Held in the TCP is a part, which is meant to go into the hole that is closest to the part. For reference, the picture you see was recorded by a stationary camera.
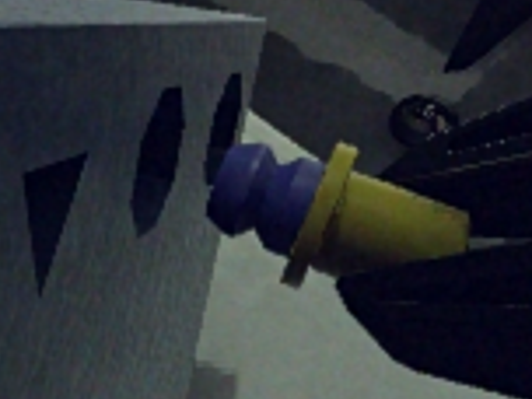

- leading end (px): (218, 180)
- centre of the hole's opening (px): (159, 162)
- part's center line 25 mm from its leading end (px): (393, 243)
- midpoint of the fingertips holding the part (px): (381, 251)
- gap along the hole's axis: 7.2 mm
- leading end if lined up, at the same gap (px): (210, 173)
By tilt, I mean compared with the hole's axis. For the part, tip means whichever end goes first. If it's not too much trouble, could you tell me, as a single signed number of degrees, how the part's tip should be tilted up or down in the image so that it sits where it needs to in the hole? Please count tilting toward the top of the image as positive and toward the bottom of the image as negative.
-8°
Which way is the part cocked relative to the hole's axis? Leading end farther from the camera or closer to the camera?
closer
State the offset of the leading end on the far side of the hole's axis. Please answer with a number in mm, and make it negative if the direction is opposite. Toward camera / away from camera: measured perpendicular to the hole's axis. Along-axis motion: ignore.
6.9
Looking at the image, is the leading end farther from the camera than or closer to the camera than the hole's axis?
farther
